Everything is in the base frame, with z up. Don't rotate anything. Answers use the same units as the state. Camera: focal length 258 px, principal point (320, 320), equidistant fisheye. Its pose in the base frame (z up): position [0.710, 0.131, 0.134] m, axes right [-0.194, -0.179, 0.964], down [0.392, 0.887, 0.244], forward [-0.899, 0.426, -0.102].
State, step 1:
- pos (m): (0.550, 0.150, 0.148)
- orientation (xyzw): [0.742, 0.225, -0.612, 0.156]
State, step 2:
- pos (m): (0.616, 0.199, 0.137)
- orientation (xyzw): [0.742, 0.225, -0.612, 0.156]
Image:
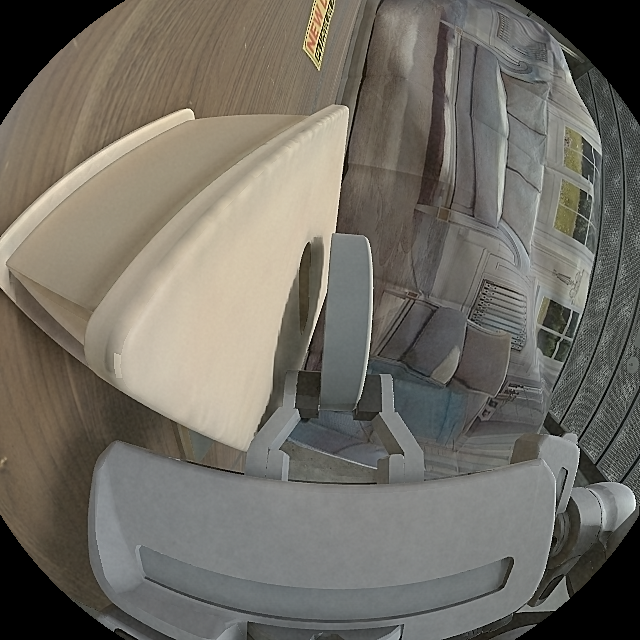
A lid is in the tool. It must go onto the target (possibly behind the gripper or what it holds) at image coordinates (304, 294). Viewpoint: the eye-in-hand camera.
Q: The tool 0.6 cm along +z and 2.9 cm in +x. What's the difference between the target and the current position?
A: (0.029, 0.000, 0.006)
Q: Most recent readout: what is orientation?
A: [0.742, 0.225, -0.612, 0.156]
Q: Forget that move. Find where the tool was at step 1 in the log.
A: (0.550, 0.150, 0.148)
